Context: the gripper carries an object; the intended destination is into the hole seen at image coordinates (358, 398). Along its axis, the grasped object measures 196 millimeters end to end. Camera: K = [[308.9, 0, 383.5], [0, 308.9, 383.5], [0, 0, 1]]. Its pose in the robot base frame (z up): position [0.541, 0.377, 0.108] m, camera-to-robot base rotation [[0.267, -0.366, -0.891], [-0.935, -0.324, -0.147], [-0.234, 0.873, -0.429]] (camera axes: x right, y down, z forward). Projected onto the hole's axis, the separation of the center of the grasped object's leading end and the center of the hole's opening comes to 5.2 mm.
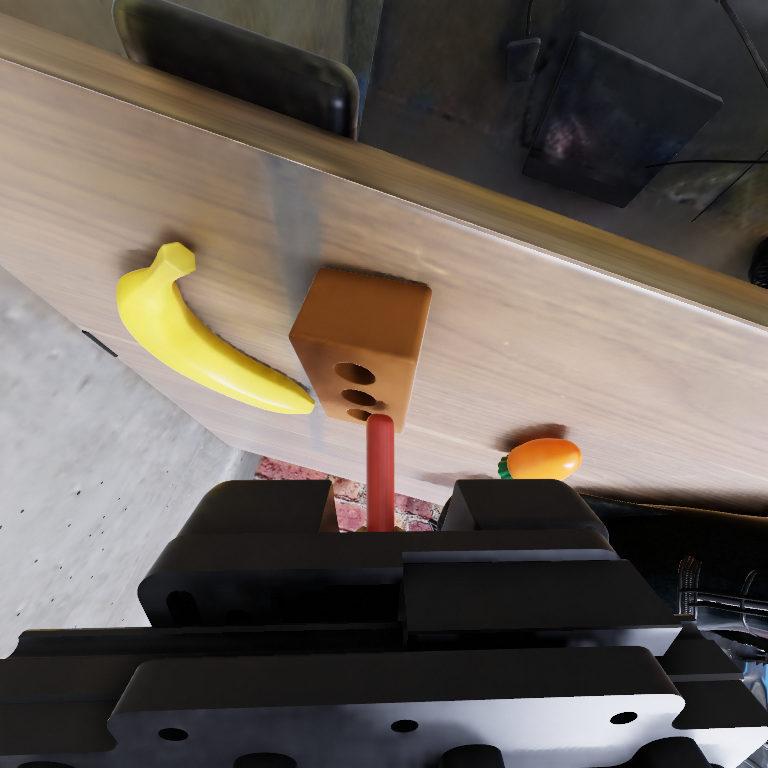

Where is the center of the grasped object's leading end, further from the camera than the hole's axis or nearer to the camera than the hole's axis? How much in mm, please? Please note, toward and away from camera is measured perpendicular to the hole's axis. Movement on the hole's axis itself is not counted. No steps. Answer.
1.8 mm further
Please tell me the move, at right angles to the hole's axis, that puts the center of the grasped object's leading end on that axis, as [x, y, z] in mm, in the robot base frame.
[-0.1, 13.7, 0.0]
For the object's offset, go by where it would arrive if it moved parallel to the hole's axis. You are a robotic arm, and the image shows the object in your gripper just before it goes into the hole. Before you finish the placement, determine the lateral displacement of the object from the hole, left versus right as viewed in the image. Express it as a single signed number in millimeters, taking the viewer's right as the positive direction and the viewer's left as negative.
+13.6 mm
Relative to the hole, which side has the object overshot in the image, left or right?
Right
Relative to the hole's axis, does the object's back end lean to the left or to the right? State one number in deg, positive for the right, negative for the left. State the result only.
+10
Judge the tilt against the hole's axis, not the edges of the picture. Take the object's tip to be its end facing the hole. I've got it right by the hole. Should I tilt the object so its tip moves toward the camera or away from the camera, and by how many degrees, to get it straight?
Tip away from the camera, 4°
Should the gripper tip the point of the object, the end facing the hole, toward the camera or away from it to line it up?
Away from it
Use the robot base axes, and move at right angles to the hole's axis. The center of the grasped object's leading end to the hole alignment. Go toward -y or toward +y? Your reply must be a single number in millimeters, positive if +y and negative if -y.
+13.7
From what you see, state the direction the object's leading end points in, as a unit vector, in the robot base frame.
[0.05, 0.19, -0.98]
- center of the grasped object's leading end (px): (380, 414)
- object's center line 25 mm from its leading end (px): (376, 461)
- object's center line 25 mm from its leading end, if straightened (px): (368, 459)
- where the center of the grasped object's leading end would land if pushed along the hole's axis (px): (382, 405)
